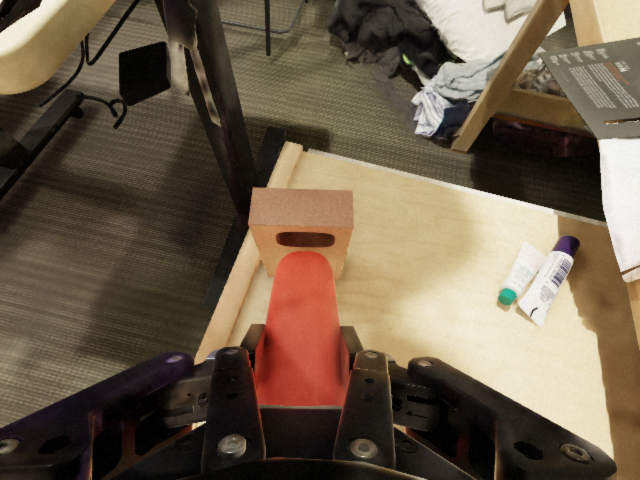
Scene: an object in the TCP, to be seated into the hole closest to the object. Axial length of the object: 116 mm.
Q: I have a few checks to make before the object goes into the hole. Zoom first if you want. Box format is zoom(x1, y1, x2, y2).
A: zoom(190, 170, 470, 450)
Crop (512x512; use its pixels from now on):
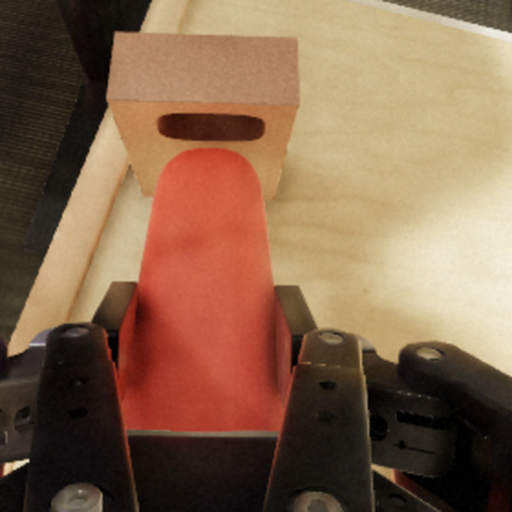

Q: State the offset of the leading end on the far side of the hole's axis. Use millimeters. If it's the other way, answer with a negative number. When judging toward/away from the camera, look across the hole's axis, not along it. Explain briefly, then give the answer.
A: Leading end at (210,157), hole at (211,128)
Gap along the axis ≈ 6.4 mm
Pushed straight in, it lands at (210,139)
Its miss has a component of 11.8 px to the far side
Scale that way ≈ 1.24 px/mm
Offset = 11.8 / 1.24 = 9.5 mm
=> 9.5

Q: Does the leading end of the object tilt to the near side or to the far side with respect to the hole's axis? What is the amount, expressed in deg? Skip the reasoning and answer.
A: Far side, 13°
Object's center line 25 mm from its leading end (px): (208,223)
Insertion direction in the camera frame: [0.02, -0.90, 0.43]
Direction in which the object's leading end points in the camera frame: [0.00, -0.79, 0.61]
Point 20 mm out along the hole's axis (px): (208,185)
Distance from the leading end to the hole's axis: 9.5 mm
